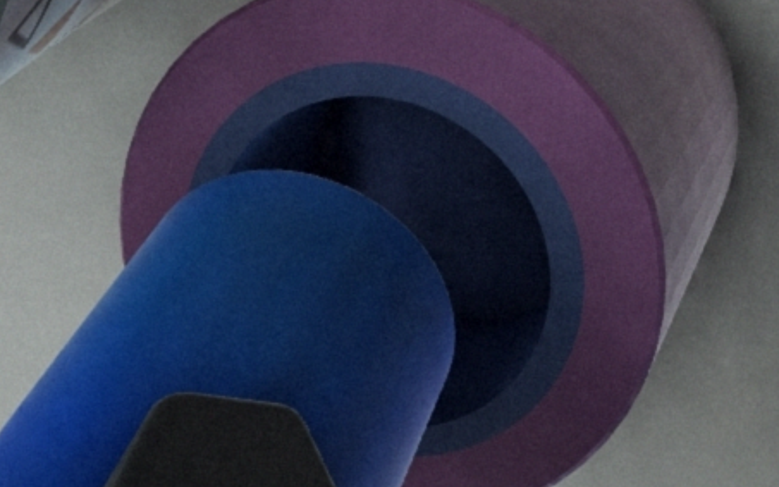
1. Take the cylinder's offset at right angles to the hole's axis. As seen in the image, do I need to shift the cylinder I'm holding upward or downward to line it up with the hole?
downward
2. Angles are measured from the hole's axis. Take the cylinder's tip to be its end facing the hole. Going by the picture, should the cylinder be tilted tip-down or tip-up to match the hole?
tip-down
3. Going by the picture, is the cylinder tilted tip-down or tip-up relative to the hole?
tip-up
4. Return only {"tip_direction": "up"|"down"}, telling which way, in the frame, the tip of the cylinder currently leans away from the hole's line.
{"tip_direction": "up"}
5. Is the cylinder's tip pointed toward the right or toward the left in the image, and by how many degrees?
Toward the left, 3°
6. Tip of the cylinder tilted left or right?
Left
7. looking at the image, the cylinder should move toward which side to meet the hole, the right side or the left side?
the right side
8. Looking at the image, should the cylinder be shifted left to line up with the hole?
No
